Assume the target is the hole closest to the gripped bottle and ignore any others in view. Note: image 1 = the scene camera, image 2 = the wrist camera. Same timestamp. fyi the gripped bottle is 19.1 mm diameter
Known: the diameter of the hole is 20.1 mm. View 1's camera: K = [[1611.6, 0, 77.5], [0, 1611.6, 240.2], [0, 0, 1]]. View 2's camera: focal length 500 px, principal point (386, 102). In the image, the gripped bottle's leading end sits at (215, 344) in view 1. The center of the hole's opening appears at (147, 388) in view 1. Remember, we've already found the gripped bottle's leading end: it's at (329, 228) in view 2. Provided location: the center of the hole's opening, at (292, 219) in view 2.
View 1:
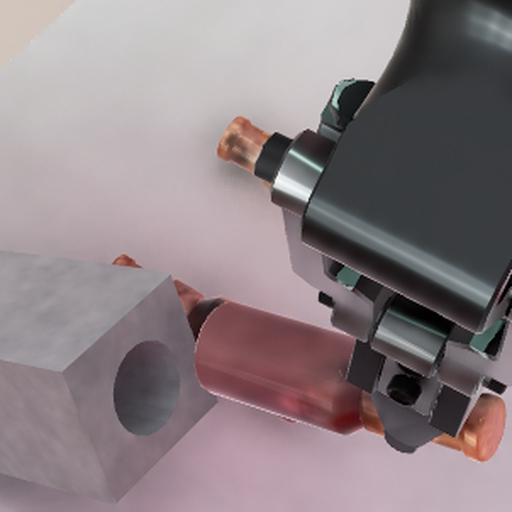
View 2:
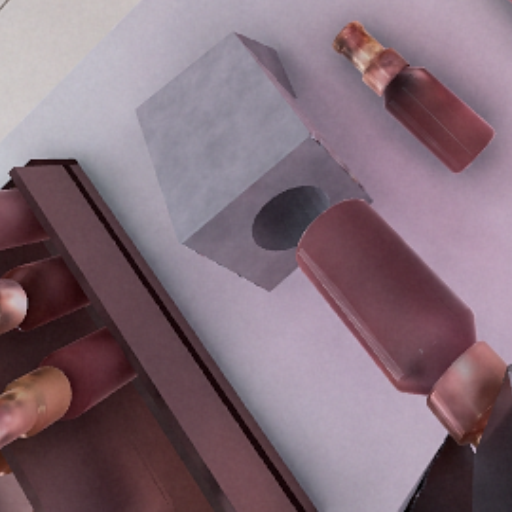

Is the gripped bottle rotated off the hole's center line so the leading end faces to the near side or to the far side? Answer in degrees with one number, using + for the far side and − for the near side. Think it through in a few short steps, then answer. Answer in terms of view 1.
Leading end at (215, 344)
50 mm back along its center line: (445, 413)
If it were straight, that would be at (425, 380)
The difference has a component of 32.8 px to the far side
At about 3.04 px/mm, that's 32.8 / 3.04 = 10.8 mm
Its tail end leans asin(10.8 / 50) = 12° that way, so its leading end points to the near side
Final answer: -12
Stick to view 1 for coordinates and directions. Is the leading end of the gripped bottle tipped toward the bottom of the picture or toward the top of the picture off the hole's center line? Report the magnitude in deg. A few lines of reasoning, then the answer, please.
Leading end at (215, 344)
50 mm back along its center line: (445, 413)
If it were straight, that would be at (425, 380)
The difference has a component of 28.9 px toward the bottom of the picture
At about 5.5 px/mm, that's 28.9 / 5.5 = 5.3 mm
Its tail end leans asin(5.3 / 50) = 6° that way, so its leading end points toward the top of the picture
Final answer: Up, 6°
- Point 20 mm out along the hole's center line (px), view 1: (220, 402)
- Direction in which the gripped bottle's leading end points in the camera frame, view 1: [-0.80, -0.22, 0.55]
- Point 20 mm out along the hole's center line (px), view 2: (328, 280)
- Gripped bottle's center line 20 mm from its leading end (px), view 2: (393, 301)
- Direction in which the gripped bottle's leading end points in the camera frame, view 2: [-0.66, -0.56, 0.51]
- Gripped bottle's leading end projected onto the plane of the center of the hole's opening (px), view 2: (299, 182)
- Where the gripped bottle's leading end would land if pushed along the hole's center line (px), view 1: (157, 335)
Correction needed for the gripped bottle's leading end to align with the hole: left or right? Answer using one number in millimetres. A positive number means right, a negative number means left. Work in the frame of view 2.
-5.8
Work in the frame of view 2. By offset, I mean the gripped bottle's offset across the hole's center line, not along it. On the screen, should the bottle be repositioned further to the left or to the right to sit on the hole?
It should be repositioned further to the left.
